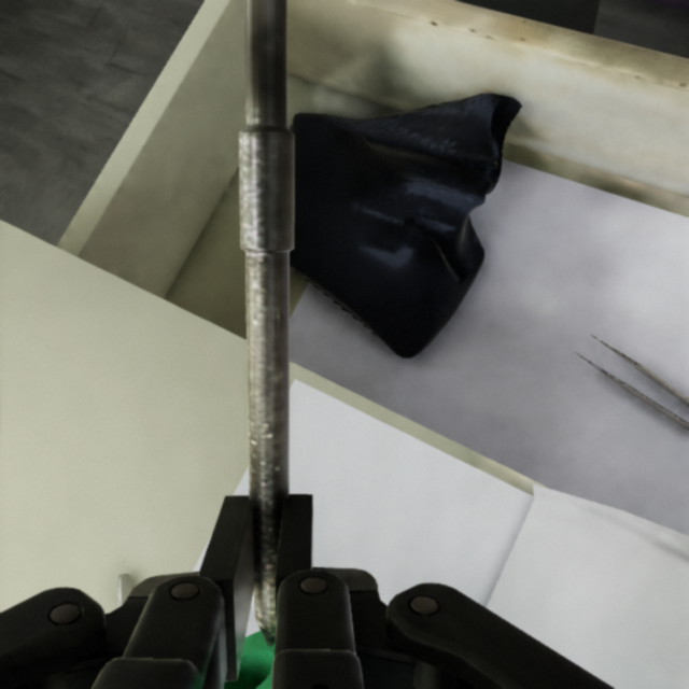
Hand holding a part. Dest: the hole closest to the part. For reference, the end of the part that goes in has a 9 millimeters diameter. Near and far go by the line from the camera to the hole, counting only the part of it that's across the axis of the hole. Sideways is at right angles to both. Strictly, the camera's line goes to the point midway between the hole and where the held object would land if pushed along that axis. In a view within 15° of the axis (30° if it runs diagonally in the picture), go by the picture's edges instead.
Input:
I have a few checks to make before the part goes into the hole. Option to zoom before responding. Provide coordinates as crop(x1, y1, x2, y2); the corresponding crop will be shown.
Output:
crop(100, 459, 330, 689)
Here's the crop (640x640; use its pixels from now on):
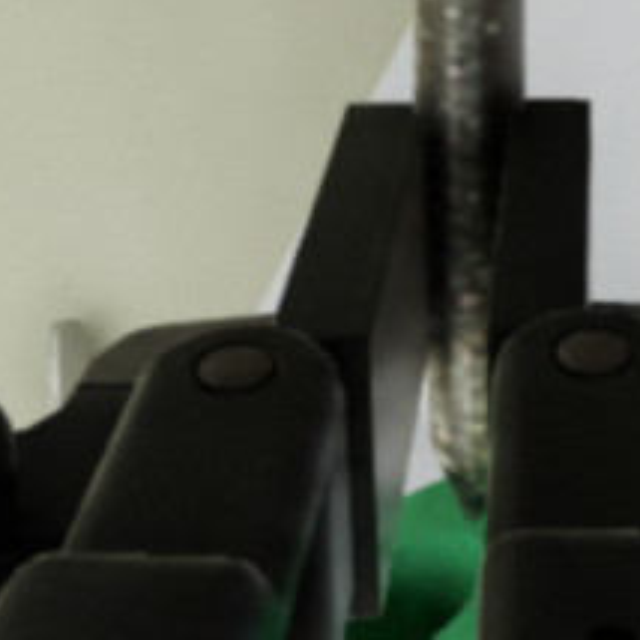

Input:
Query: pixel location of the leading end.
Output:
(473, 518)

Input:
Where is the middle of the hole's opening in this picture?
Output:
(409, 595)

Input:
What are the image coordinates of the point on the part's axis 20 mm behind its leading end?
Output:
(471, 313)

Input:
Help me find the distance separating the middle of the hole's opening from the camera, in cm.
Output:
18.2 cm

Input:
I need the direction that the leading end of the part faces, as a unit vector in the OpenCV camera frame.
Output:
[-0.02, 0.97, 0.22]

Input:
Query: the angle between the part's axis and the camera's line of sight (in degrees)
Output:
53

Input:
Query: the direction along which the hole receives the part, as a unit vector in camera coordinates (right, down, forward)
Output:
[0.42, 0.88, 0.22]

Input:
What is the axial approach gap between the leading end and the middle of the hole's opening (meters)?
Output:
0.0011

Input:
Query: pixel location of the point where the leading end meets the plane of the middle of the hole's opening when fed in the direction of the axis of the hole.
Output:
(478, 528)

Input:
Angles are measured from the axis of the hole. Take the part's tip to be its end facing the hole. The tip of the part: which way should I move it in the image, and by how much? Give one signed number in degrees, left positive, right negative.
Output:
-24°

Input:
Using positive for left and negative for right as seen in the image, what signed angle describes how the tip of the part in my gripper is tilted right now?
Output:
24°

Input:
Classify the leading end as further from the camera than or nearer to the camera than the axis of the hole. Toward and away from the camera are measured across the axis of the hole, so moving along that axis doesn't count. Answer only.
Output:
Further

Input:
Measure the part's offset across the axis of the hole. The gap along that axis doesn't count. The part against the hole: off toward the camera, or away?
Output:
away
